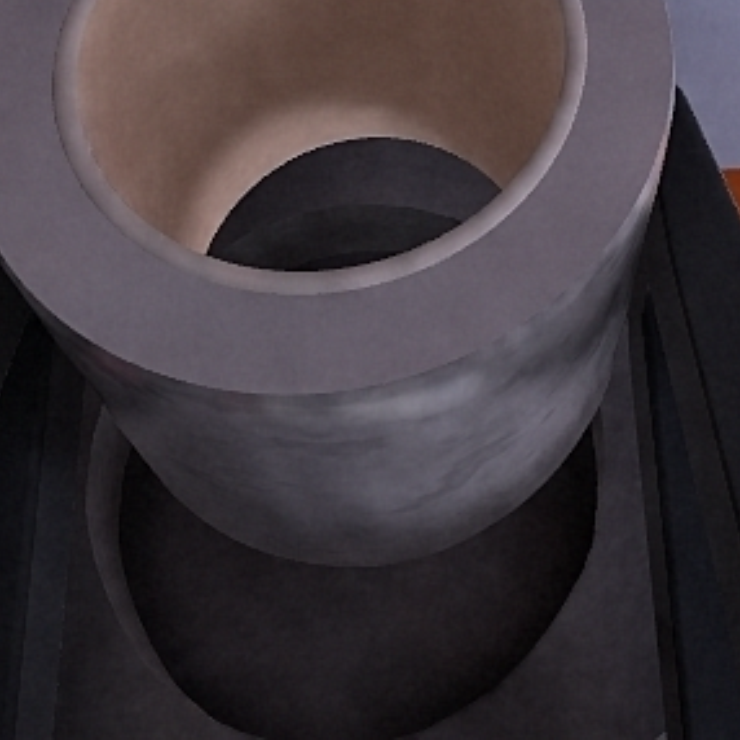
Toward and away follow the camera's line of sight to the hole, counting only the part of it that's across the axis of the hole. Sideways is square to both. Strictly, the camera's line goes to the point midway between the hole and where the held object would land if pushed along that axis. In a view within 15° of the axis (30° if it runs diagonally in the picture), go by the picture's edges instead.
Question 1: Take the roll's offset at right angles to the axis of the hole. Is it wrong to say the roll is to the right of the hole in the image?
No

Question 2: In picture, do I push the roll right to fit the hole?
No

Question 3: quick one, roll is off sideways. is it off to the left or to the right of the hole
to the right

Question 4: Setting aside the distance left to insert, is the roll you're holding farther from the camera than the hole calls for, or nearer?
Farther
